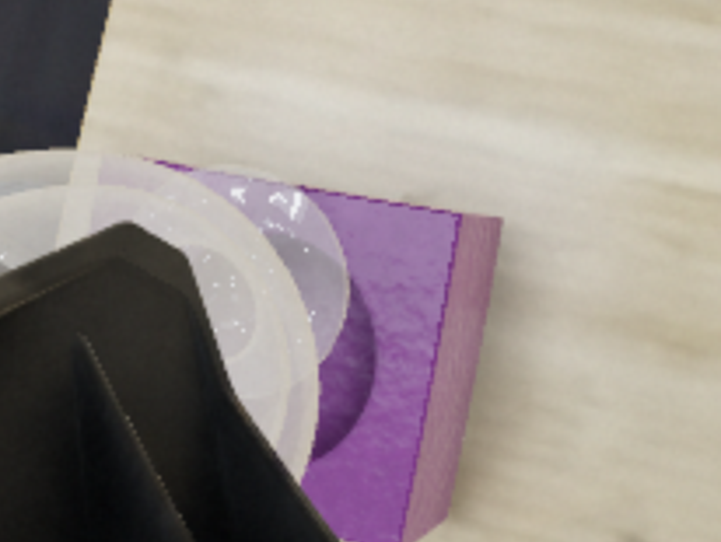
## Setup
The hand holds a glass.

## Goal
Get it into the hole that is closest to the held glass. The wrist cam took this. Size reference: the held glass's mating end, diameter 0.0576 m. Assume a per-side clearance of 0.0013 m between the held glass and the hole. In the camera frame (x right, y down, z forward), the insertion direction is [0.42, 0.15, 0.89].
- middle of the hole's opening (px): (261, 352)
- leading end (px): (233, 281)
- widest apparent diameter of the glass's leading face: 235 px
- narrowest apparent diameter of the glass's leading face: 216 px
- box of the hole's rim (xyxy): [156, 232, 375, 470]
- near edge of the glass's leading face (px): (347, 264)
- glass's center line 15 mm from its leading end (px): (212, 296)
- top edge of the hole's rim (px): (248, 232)
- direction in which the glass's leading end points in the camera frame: [0.30, -0.05, 0.95]
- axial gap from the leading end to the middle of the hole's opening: 8.7 mm
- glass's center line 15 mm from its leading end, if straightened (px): (204, 282)
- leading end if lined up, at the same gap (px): (246, 354)
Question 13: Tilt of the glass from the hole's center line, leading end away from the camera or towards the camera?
away
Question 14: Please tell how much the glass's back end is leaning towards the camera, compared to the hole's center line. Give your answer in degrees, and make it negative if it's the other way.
6
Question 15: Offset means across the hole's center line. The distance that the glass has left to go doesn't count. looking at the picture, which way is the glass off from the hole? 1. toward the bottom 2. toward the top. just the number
2
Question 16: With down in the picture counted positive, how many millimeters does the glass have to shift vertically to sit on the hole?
18.0 mm
